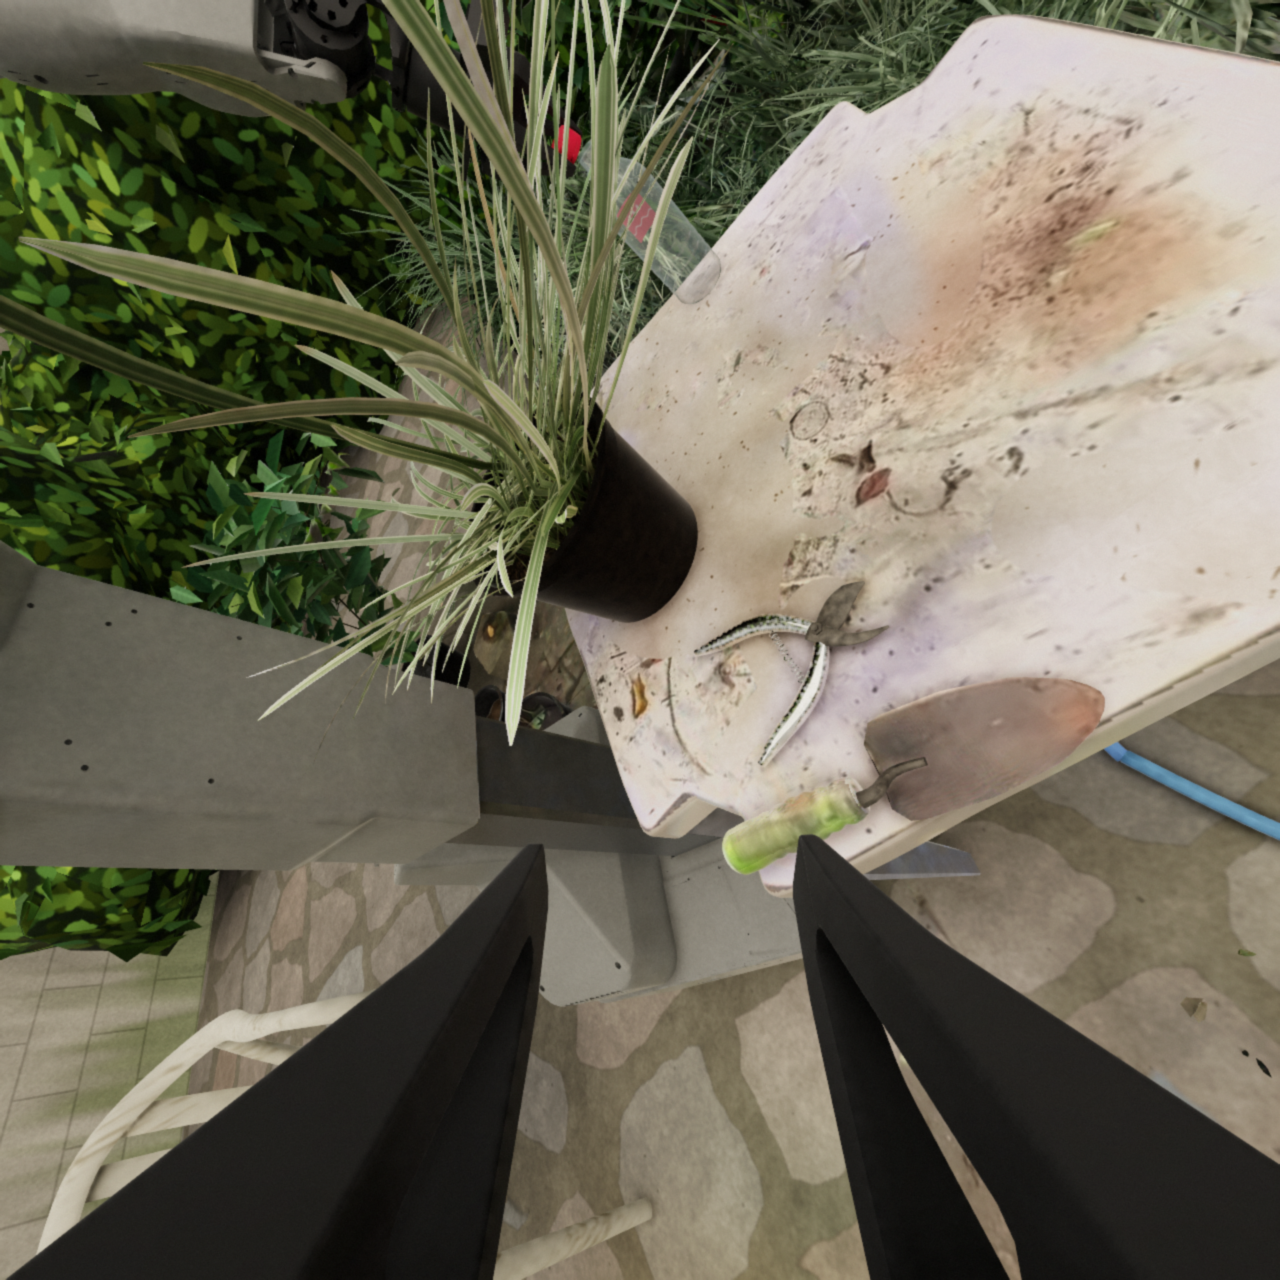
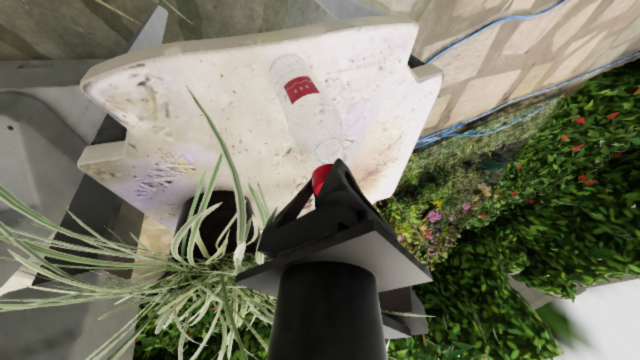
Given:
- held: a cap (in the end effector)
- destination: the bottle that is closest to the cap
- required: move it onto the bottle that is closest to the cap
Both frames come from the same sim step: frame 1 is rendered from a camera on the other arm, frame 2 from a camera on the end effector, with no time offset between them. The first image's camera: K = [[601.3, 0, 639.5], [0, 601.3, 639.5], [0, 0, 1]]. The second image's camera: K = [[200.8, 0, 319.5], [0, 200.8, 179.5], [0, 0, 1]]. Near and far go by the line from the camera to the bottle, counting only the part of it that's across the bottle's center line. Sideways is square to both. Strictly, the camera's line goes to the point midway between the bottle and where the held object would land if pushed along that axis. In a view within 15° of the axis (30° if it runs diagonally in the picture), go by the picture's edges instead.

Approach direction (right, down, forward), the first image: [0.67, 0.28, 0.68]
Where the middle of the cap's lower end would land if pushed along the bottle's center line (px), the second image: (324, 167)
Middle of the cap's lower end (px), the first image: (572, 153)
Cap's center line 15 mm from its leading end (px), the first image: (559, 144)
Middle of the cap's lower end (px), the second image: (328, 174)
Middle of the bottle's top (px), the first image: (586, 150)
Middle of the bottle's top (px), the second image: (334, 161)
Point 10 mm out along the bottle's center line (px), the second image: (338, 168)
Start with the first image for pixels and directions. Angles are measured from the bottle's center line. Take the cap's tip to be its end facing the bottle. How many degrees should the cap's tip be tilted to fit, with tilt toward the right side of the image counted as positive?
-12.7°
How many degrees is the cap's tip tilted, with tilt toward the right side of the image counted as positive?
12.7°
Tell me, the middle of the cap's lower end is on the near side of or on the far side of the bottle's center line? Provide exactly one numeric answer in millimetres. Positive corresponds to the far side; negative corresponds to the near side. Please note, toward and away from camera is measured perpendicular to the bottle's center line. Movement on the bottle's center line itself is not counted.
-5
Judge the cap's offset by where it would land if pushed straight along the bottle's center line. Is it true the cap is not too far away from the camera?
Yes
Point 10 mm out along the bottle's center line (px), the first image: (578, 141)
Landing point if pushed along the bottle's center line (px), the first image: (580, 162)
